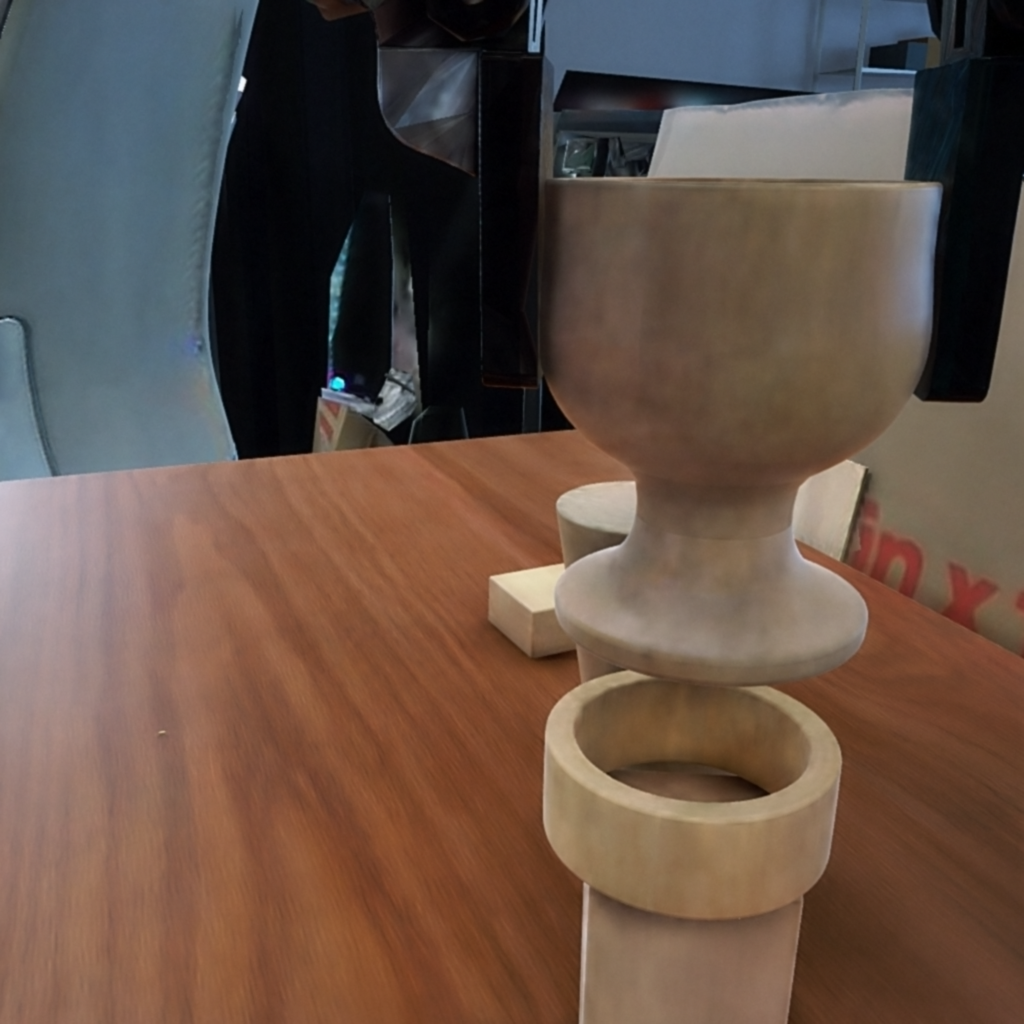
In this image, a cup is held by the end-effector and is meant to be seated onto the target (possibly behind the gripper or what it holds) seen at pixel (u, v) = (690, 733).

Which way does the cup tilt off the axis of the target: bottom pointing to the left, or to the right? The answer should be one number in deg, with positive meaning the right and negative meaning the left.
0.5
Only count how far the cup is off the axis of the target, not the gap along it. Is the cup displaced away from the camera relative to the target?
Yes
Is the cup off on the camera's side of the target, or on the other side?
the other side
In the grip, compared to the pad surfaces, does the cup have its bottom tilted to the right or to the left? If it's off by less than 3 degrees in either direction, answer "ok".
ok
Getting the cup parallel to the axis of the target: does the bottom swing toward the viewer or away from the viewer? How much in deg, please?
away, 0.4 degrees
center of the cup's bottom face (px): [705, 619]
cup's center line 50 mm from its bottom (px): [731, 244]
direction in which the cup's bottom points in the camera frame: [-0.01, 0.95, 0.31]
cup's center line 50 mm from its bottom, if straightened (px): [735, 244]
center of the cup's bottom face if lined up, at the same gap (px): [698, 628]
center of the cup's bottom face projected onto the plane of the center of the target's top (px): [697, 722]
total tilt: 0.7 degrees
